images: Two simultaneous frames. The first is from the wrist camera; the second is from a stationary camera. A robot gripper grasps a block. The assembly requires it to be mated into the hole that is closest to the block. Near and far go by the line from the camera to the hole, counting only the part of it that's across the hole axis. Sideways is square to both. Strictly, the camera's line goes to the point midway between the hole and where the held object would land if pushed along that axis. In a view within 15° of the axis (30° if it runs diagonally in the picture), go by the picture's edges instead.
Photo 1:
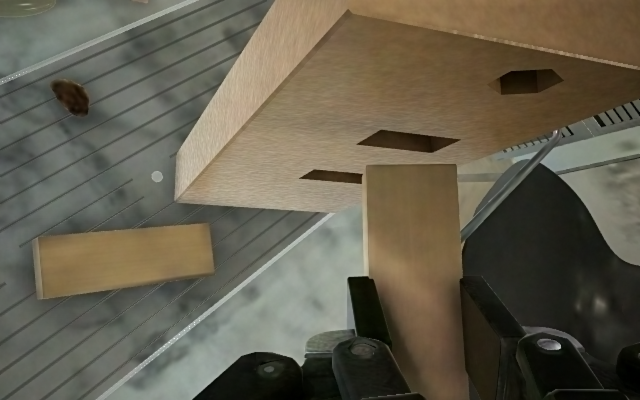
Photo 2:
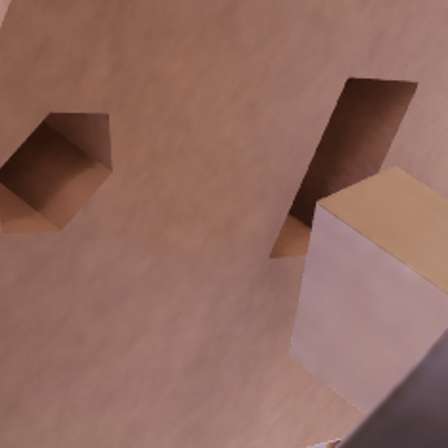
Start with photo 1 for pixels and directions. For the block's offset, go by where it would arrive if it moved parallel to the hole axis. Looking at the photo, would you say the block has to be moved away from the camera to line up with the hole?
Yes
